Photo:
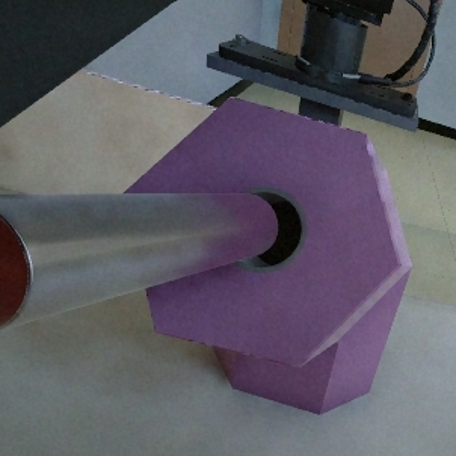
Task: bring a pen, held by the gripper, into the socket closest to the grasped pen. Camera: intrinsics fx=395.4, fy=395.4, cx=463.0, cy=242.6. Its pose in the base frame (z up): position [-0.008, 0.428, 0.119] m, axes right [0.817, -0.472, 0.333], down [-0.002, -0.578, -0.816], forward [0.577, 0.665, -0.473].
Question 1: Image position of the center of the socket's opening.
(262, 229)

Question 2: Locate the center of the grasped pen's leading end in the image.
(248, 224)

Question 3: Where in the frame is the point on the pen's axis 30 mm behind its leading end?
(93, 247)

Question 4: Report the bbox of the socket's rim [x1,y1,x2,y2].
[224, 192, 301, 267]

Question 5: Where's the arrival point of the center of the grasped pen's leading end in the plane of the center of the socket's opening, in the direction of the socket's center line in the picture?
(261, 227)

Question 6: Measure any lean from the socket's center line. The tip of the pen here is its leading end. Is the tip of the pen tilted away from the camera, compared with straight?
No

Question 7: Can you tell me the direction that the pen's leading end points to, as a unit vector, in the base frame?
[0.59, 0.72, -0.36]

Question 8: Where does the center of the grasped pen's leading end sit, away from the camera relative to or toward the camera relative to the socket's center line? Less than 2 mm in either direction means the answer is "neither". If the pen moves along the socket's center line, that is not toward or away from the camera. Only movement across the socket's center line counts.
neither

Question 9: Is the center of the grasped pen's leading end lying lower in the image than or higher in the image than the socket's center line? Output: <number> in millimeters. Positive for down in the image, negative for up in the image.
-0.3

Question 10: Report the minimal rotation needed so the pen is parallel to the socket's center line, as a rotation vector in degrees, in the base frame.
[-9, 8, 0]

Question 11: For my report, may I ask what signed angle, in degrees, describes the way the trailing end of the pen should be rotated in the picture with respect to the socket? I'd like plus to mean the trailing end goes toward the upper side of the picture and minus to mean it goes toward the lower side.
+12°

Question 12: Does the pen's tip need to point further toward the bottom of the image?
Yes
